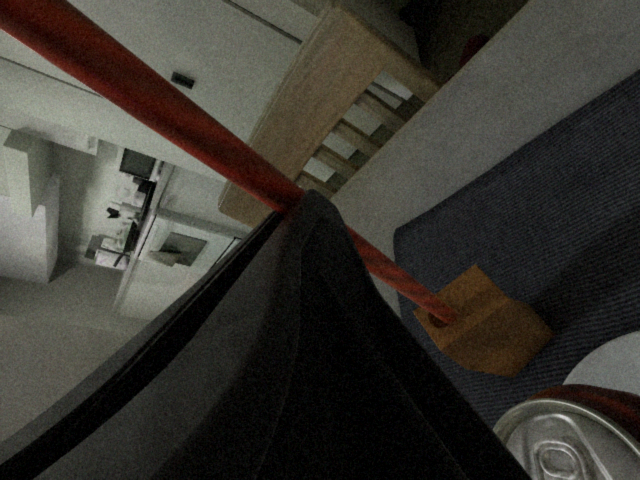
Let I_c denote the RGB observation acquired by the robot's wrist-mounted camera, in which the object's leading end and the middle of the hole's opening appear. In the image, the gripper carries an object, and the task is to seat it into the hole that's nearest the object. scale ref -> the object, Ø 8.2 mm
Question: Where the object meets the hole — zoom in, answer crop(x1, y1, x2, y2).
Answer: crop(400, 270, 500, 370)
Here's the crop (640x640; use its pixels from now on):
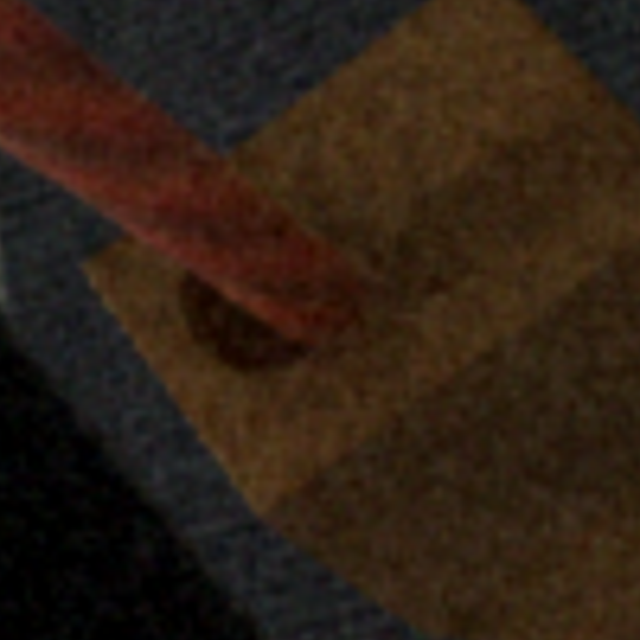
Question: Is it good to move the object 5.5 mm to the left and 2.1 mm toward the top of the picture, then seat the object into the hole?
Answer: Not yet. Swing the object's tail end 6° toward the top of the picture, pivoting on its leading end. Then make that move, and slide it straight in.
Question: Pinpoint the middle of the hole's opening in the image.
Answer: (259, 294)
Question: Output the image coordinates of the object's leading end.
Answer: (315, 295)
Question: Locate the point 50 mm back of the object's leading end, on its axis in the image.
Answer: (126, 158)
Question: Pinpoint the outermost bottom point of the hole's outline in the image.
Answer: (272, 372)
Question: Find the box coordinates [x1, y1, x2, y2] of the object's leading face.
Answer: [267, 248, 365, 344]
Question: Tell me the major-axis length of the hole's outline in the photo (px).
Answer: 161 px
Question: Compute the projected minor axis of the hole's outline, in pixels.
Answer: 154 px
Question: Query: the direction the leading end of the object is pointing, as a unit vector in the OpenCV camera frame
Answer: [0.53, 0.35, 0.78]
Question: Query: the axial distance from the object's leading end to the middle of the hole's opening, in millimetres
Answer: 2.8 mm
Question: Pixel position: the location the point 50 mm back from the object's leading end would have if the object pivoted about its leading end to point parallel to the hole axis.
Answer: (102, 91)
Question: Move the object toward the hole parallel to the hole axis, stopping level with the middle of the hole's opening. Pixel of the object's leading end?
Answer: (325, 305)
